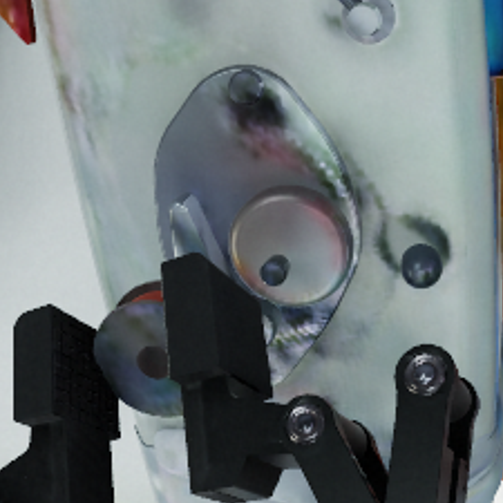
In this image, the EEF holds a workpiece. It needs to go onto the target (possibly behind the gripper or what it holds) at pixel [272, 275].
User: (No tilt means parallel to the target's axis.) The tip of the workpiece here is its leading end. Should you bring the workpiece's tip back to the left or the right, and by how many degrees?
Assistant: The right, 4°

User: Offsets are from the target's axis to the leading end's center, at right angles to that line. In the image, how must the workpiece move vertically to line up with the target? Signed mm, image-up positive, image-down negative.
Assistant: -2.2 mm

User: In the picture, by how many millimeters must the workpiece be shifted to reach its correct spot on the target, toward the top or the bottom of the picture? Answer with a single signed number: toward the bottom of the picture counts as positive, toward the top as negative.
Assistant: +2.2 mm

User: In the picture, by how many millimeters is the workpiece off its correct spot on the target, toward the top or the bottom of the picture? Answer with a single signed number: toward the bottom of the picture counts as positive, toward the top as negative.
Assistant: -2.2 mm

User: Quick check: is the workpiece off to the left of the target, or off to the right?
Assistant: It's off to the left.

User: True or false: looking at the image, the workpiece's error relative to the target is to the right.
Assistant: False

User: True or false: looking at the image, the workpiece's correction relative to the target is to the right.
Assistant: True
